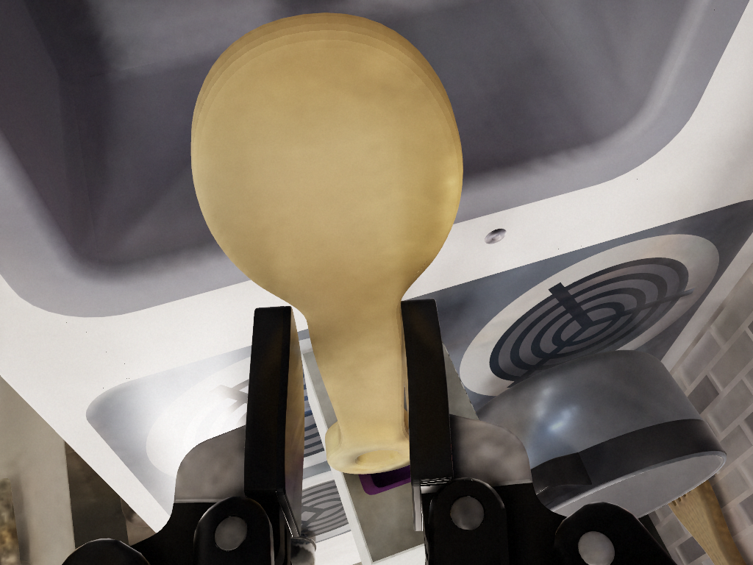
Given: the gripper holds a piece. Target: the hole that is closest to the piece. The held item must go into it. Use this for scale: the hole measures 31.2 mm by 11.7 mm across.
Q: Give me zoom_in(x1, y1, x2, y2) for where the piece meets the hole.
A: zoom_in(240, 260, 530, 550)
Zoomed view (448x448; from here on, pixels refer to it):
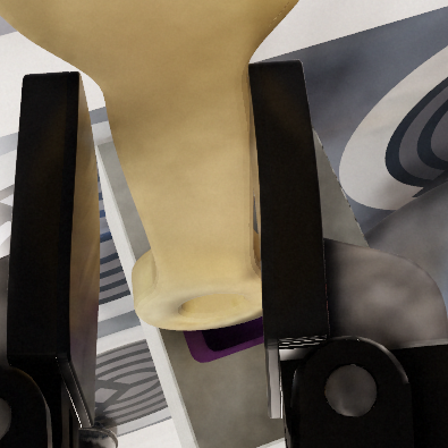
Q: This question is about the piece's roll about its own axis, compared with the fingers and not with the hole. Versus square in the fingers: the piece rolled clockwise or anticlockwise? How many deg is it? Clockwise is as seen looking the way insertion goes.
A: 3.9° anticlockwise
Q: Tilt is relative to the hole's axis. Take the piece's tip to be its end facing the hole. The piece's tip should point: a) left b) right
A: a
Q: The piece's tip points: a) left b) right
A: b
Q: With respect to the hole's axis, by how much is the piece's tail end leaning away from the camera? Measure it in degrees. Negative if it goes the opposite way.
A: -1.2
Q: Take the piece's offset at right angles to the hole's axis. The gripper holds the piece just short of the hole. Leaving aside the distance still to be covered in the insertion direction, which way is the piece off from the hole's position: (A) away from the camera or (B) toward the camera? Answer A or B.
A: B
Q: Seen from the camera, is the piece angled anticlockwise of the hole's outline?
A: No
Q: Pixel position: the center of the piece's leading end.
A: [214, 307]
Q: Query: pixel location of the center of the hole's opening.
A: [272, 302]
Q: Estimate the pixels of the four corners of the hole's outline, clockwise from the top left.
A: [190, 300], [332, 252], [355, 303], [209, 354]
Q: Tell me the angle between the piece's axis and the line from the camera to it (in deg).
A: 19.2
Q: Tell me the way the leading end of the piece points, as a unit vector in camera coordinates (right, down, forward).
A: [0.05, 0.54, 0.84]
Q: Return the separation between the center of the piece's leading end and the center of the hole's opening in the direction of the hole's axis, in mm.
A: 1.8
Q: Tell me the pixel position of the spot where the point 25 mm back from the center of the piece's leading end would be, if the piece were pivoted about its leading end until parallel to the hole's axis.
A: [216, 259]
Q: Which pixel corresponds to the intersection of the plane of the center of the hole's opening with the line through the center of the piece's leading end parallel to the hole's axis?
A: [214, 310]
